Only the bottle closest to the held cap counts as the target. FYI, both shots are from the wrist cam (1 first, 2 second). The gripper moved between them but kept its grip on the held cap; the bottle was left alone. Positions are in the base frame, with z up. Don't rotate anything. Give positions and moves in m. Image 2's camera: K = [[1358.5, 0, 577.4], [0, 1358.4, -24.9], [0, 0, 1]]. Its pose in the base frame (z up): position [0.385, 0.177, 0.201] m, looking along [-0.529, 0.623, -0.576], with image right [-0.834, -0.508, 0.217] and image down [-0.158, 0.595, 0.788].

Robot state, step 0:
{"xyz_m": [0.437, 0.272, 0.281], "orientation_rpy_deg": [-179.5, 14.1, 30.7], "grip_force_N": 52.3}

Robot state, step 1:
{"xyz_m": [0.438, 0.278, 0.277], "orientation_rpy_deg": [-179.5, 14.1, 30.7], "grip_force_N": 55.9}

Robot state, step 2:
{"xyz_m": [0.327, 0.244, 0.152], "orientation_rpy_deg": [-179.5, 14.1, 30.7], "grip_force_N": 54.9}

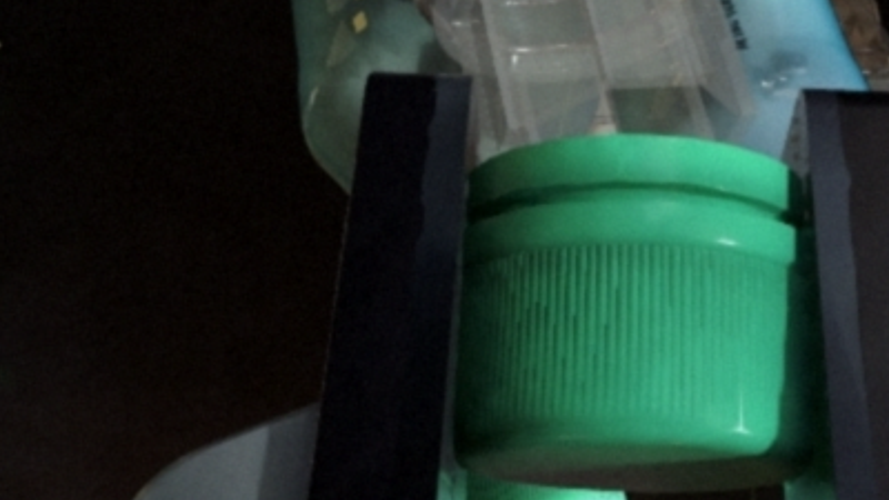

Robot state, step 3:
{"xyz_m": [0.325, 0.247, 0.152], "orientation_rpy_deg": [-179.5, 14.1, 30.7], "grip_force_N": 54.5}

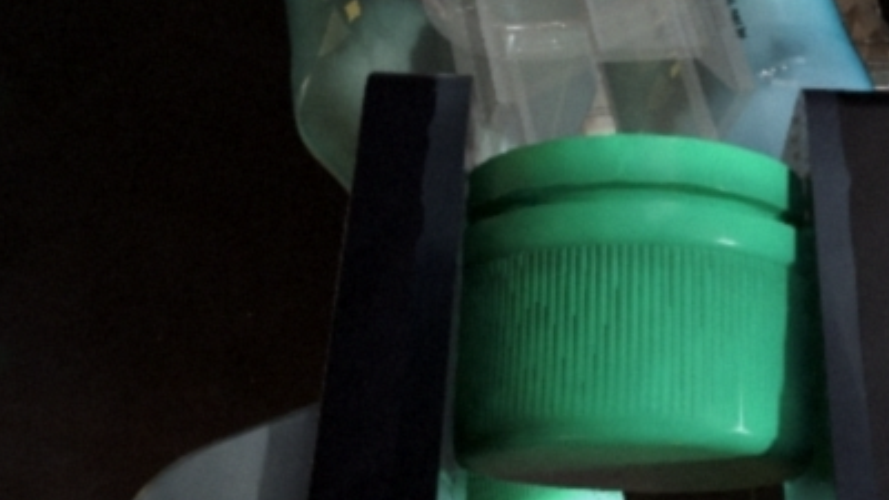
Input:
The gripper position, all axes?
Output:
[0.325, 0.247, 0.152]

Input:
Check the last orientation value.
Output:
[-179.5, 14.1, 30.7]
